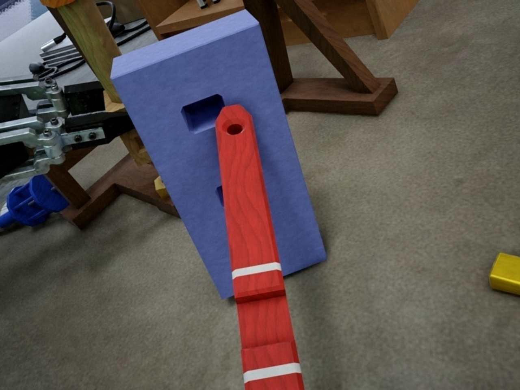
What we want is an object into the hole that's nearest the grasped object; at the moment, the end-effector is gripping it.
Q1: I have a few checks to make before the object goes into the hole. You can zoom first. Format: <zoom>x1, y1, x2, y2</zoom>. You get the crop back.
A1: <zoom>130, 50, 310, 230</zoom>
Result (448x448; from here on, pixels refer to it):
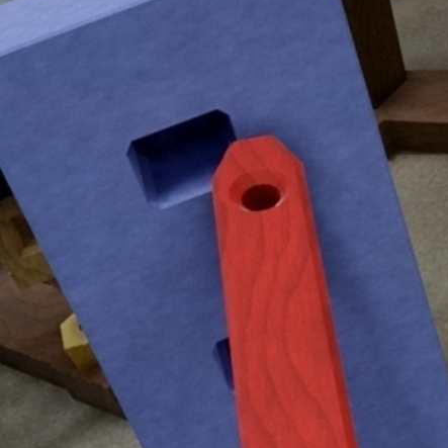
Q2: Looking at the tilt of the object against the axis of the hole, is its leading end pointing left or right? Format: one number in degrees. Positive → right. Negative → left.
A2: 9
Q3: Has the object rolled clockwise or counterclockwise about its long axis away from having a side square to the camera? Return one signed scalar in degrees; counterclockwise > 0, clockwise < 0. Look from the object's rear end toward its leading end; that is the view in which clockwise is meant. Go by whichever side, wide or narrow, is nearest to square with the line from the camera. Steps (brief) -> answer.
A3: Across its leading end, its midline runs from [230, 161] to [280, 152]
Square to the camera, that would run from [230, 160] to [280, 152]
So it's rolled about 2° counterclockwise
So: 2
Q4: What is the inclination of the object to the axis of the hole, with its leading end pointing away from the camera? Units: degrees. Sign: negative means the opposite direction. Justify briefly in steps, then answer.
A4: If it were straight, the object would be seen about 24° from end-on
It's seen about 40° from end-on
Its rear end leans 40 - 24 = 16° farther from the camera, so its leading end points closer to the camera
So: -16
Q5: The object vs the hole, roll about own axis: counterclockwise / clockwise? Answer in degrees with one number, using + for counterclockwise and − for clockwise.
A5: -7
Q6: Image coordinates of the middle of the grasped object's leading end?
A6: [255, 156]
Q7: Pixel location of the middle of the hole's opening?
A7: [188, 160]
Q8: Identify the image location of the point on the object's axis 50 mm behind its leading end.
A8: [283, 340]
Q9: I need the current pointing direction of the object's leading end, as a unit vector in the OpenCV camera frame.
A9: [-0.14, -0.75, 0.64]
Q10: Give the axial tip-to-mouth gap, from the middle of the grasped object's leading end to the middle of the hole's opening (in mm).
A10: 4.0 mm
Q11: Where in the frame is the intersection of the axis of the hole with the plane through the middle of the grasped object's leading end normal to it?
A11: [190, 167]
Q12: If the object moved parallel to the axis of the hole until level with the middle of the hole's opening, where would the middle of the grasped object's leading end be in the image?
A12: [252, 149]
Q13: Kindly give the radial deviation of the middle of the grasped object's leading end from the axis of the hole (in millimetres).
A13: 13.3 mm
